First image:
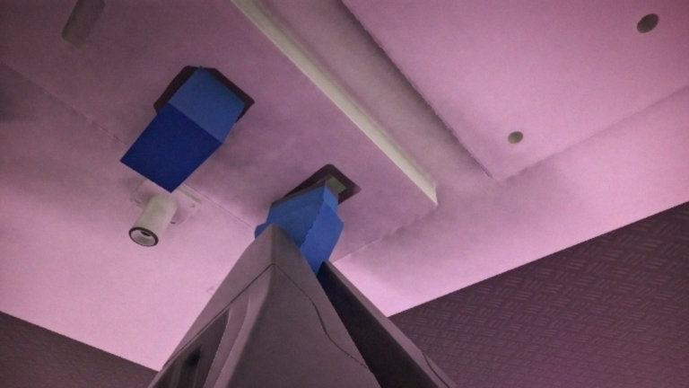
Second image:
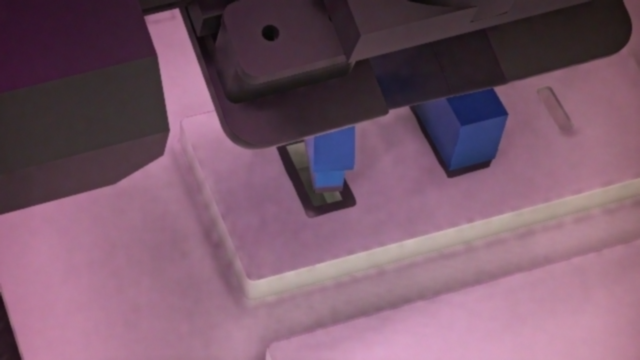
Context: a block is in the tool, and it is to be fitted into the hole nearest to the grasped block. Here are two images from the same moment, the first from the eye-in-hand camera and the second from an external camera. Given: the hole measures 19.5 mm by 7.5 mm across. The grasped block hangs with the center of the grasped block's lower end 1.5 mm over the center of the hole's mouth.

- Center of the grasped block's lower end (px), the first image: (304, 199)
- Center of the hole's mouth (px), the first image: (314, 198)
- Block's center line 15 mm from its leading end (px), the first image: (295, 241)
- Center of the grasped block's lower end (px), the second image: (321, 161)
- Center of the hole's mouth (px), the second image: (314, 171)
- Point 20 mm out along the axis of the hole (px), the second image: (322, 116)
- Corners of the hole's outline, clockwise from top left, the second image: (284, 144), (314, 136), (344, 199), (314, 207)
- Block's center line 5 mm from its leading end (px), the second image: (323, 147)
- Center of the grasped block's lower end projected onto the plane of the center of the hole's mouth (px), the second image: (321, 165)
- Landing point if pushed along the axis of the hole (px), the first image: (305, 195)
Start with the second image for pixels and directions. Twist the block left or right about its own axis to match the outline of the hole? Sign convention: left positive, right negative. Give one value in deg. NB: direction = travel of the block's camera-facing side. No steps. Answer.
-12
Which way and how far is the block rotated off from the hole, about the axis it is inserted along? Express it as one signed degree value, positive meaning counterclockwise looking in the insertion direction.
-12°
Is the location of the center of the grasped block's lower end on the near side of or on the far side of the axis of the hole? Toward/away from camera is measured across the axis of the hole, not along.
Far side
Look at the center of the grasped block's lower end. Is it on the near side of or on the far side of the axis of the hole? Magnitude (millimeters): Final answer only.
Far side, 2.2 mm
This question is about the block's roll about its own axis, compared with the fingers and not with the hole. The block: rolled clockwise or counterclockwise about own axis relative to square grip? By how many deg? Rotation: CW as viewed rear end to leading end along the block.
Clockwise, 13 deg
